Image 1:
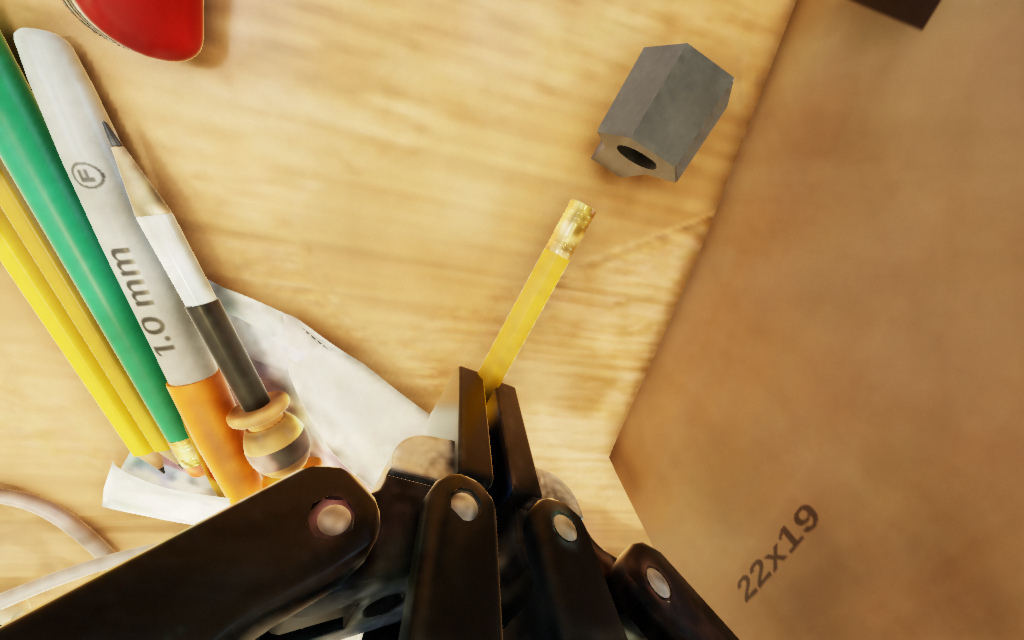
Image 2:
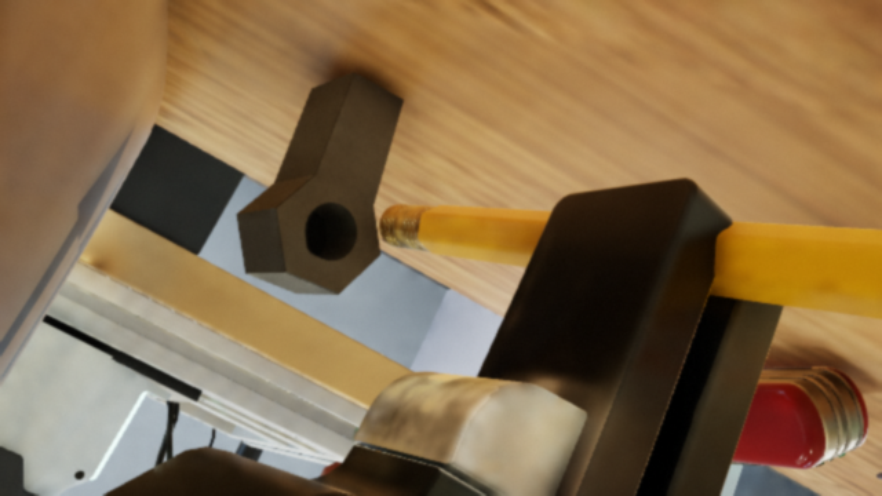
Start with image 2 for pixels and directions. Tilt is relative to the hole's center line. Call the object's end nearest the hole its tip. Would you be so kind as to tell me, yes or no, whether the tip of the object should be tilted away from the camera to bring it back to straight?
No
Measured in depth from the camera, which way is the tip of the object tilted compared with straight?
Away from the camera
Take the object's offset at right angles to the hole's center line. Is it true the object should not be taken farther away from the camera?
Yes
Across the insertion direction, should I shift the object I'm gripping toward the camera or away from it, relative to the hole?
I should shift it toward the camera.
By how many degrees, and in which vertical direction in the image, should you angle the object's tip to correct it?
5° down
